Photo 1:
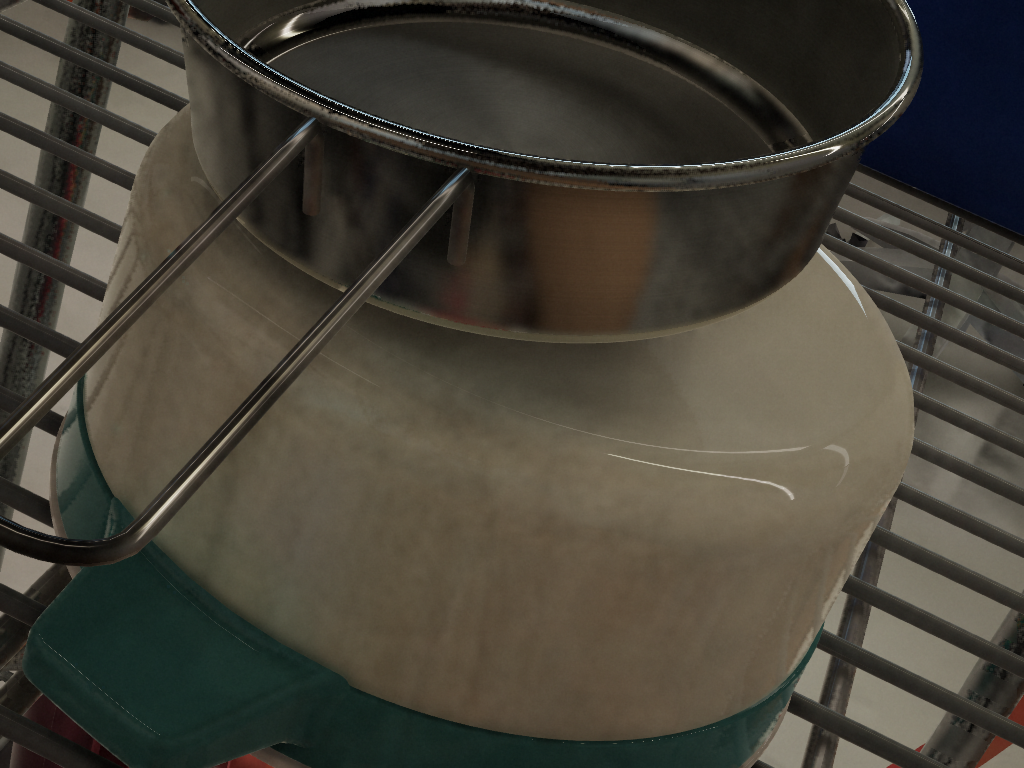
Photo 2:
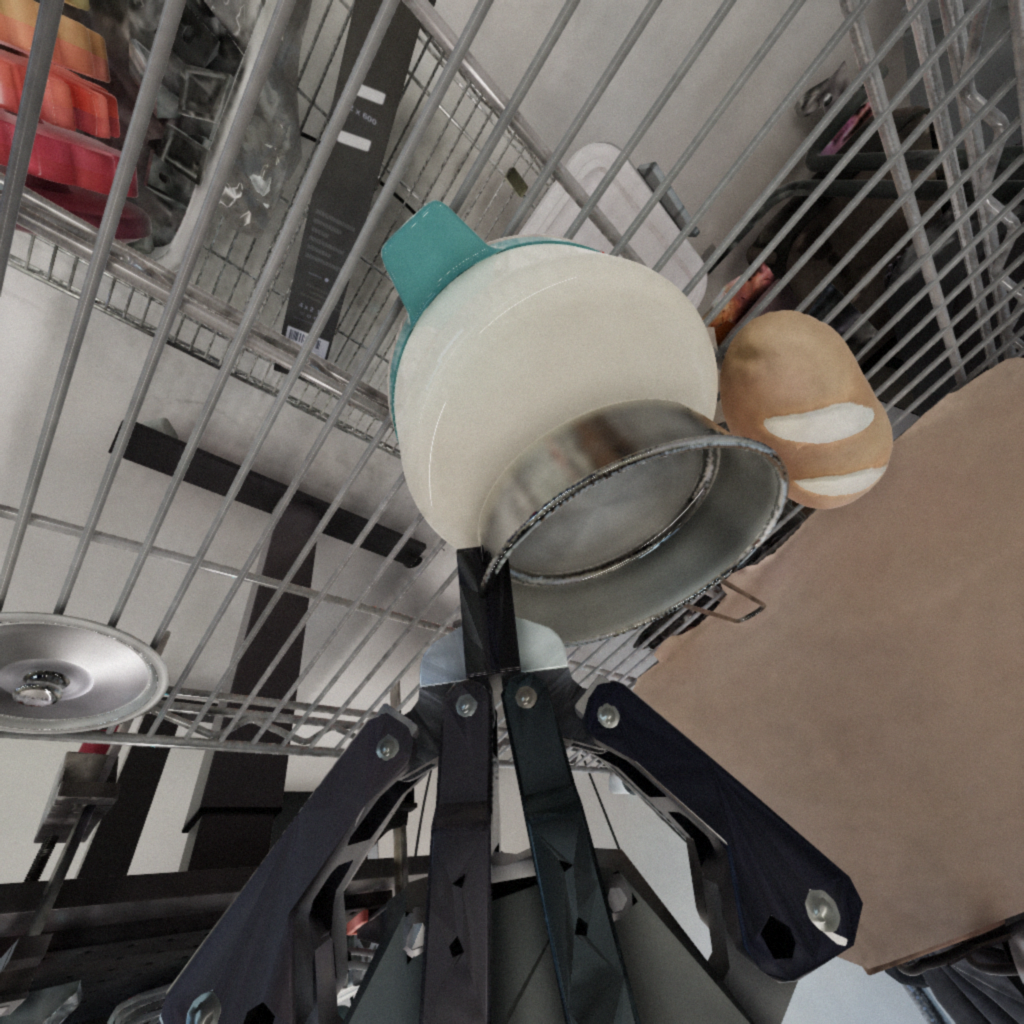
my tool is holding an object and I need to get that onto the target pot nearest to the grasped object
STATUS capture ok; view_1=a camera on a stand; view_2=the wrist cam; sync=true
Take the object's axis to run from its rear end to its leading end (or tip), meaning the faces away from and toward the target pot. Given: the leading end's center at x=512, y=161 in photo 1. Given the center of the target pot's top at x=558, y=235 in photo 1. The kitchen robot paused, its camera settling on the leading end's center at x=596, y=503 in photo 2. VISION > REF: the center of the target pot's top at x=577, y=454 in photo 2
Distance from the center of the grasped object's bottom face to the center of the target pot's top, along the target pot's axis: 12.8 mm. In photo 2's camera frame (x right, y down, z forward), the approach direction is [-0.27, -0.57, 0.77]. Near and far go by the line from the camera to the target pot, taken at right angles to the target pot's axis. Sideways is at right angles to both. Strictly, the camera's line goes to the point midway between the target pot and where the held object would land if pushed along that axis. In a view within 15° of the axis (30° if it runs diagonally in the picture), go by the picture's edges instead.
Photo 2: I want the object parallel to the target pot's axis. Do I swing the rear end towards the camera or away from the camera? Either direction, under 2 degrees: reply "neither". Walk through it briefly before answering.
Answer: Leading end at x=596, y=503
20 mm back along its center line: x=622, y=547
If it were straight, that would be at x=623, y=538
The difference has a component of 7.0 px away from the camera
At about 2.03 px/mm, that's 7.0 / 2.03 = 3.4 mm
Its rear end leans asin(3.4 / 20) = 10° that way, so its leading end points towards the camera
So: Towards
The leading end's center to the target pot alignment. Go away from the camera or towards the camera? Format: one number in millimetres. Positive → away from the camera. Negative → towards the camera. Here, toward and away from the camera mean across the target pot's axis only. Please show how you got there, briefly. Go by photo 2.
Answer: Photo 2: leading end at x=596, y=503, target pot at x=577, y=454
Photo 1: leading end at x=512, y=161, target pot at x=558, y=235
Let g be the gap along the axis, d the offset away from photo 2's camera, and s the offset to the right in photo 2
s ≈ -5.4 mm
In photo 2 it looks 17.8 mm out along the axis: 0.61 g + 0.79 d + 0.02 s = 17.8
In photo 1 it looks 7.2 mm out along the axis: 0.9 g - 0.41 d - 0.16 s = 7.2
Solving: g = 12.8 mm, d = 12.7 mm
So: -12.7
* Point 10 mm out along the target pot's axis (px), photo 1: x=581, y=177
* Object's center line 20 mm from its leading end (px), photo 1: x=534, y=31
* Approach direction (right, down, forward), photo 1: [-0.32, 0.80, 0.51]
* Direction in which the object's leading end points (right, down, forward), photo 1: [-0.15, 0.78, 0.61]
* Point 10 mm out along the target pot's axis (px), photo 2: x=588, y=468
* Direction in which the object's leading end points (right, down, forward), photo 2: [-0.29, -0.72, 0.63]
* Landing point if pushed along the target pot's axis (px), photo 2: x=582, y=484
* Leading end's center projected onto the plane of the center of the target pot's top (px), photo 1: x=483, y=238
